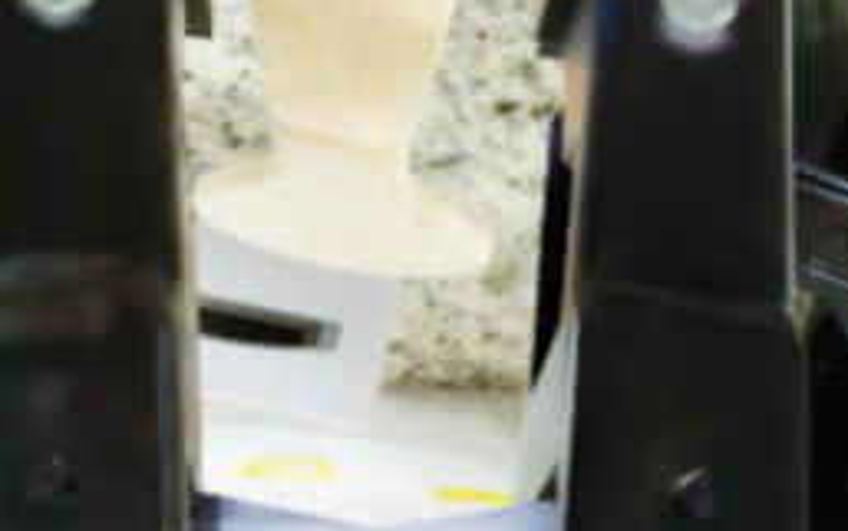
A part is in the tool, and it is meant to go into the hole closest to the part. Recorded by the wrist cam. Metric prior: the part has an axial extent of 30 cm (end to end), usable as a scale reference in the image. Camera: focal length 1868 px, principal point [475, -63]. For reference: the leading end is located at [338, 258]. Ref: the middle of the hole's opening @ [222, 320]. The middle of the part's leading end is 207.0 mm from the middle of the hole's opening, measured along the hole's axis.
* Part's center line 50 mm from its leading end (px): [343, 220]
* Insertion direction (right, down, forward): [-0.25, 0.26, 0.93]
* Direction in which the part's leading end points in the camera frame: [-0.09, 0.31, 0.95]
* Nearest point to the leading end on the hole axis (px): [343, 256]
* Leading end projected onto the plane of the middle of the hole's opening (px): [219, 321]
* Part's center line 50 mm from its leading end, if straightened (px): [386, 233]
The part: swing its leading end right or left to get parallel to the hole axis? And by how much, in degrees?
Left, 9.8°
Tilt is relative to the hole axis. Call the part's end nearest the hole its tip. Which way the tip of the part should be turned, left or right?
It should be turned to the left.
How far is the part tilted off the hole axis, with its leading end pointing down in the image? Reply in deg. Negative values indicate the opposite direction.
2.7
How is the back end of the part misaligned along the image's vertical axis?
Tilted up
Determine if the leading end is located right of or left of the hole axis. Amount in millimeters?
Left, 1.0 mm
